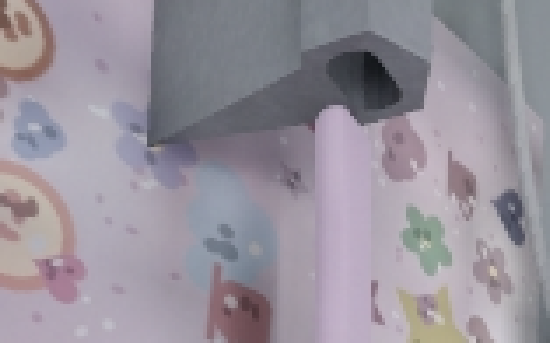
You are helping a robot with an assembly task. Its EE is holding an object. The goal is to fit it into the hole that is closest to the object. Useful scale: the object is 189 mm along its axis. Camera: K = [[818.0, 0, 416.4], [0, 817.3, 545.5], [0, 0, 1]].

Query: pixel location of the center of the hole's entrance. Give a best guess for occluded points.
(364, 82)

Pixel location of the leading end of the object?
(344, 122)

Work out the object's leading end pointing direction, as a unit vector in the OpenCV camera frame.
[0.00, -0.99, 0.14]

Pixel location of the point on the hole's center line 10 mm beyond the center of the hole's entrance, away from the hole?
(364, 126)

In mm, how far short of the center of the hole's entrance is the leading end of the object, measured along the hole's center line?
7.7 mm

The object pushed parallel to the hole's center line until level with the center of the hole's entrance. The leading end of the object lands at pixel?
(344, 88)

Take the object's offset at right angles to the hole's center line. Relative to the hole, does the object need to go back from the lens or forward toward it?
Forward toward the lens, 2.5 mm.

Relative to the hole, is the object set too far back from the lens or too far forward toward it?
Too far back from the lens, 2.5 mm.

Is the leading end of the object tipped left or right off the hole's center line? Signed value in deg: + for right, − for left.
0

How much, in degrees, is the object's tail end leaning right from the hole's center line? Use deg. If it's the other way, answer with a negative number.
0

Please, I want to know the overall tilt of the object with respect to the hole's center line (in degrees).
2 degrees
